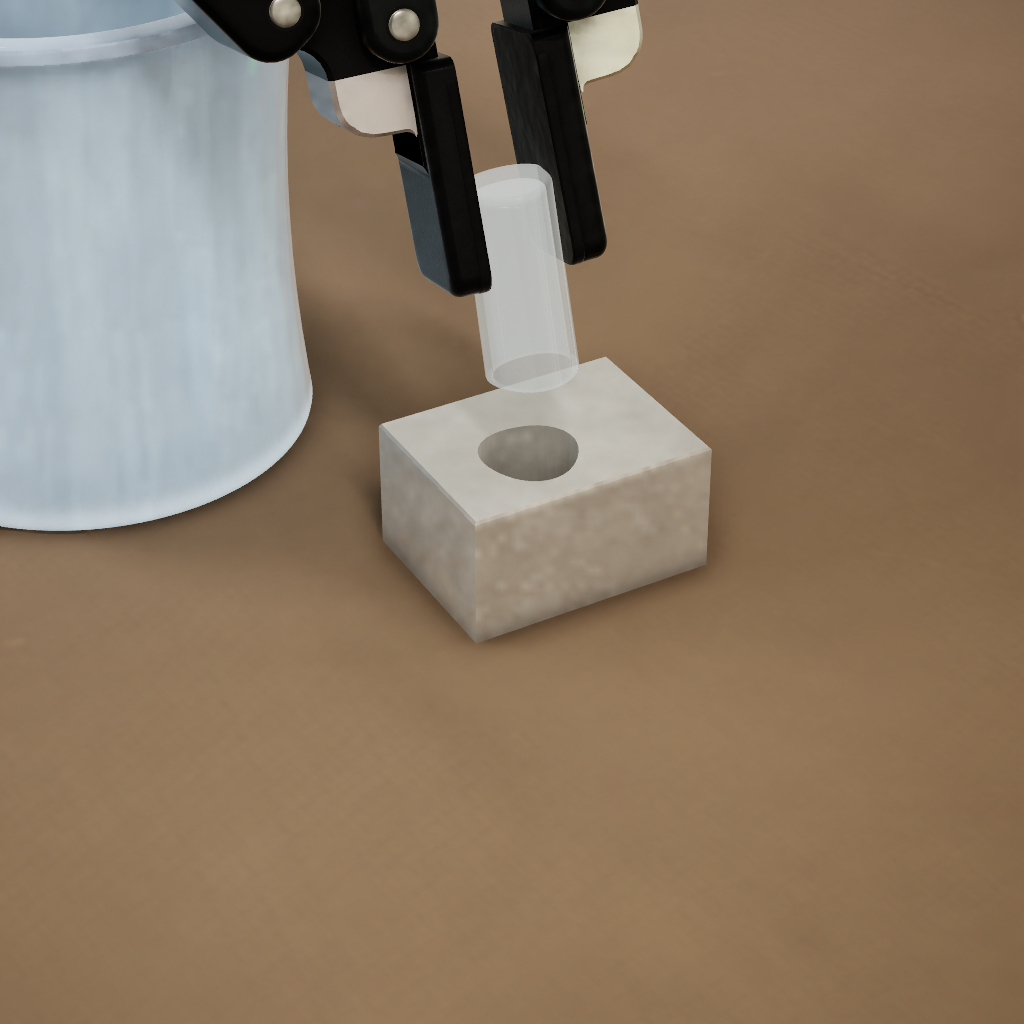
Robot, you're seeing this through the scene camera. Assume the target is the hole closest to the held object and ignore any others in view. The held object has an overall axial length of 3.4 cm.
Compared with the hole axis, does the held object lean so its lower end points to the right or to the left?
Right

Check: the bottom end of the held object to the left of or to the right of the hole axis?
Right

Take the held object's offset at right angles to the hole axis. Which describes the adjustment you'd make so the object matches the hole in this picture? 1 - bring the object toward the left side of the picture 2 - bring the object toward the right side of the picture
1

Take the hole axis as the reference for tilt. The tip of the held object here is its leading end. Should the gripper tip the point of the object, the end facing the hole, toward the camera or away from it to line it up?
Away from it
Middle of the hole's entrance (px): (530, 452)
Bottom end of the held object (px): (534, 371)
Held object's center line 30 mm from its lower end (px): (510, 204)
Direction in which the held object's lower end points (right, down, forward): [0.13, 0.87, 0.48]
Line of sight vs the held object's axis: 64 degrees
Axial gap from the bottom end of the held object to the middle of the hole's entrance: 16.0 mm
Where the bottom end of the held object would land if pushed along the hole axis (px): (534, 452)
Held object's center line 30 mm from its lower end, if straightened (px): (534, 211)
